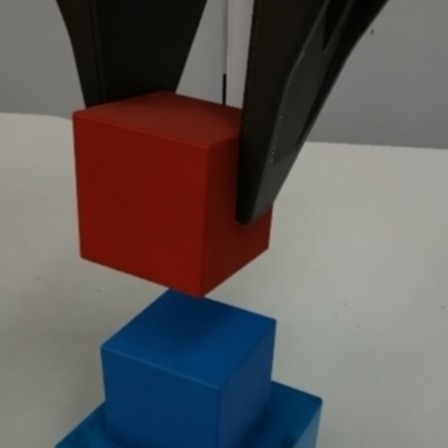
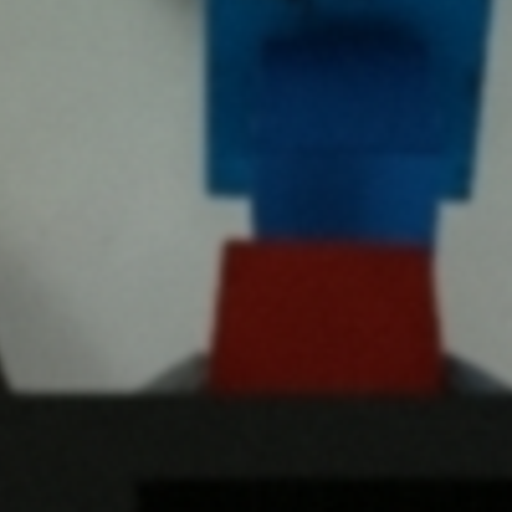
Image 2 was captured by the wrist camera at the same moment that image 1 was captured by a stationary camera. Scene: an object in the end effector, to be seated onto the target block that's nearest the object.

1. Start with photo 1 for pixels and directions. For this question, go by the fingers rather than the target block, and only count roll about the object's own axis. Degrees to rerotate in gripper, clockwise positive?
-1.7°
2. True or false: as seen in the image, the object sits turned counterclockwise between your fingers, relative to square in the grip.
False
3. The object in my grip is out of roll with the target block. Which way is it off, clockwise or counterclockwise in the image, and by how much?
Clockwise, by 1.9°.
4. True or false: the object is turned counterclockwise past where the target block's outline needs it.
False
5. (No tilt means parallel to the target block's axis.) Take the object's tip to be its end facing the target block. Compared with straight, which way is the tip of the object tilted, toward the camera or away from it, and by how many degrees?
Toward the camera, 2.8°
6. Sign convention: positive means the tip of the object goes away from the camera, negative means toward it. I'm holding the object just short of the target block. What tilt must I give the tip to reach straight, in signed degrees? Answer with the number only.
2.8
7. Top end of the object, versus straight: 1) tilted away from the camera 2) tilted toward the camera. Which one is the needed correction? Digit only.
2
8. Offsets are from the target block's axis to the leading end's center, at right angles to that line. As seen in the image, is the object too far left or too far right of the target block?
Too far left
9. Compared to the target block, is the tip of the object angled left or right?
Left.
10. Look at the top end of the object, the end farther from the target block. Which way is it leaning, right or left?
Right
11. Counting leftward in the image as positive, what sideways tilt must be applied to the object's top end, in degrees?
2.3°
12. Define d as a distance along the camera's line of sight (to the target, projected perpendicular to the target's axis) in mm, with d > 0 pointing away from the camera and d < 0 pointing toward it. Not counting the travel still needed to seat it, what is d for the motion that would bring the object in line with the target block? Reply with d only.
-2
